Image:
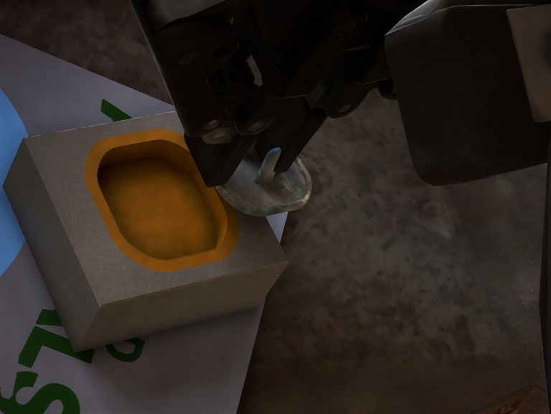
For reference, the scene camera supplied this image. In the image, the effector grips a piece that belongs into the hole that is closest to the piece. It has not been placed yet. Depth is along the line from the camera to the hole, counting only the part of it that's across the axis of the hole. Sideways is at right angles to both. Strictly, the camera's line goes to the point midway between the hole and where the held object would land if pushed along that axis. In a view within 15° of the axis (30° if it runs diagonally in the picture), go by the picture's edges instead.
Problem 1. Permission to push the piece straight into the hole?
No. Swing the piece's upper end 6° right and 6° closer to the camera, pivoting on its bottom. Shift the piece 20.8 mm left and 21.2 mm closer to the camera. Then guide it straight in.
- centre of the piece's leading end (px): (252, 170)
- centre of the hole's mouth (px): (162, 198)
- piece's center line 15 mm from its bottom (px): (266, 139)
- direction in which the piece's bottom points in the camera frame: [-0.31, 0.66, 0.69]
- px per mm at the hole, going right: 3.1
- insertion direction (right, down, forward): [-0.36, 0.54, 0.76]
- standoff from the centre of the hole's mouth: 10.6 mm
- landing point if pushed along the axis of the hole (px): (241, 187)
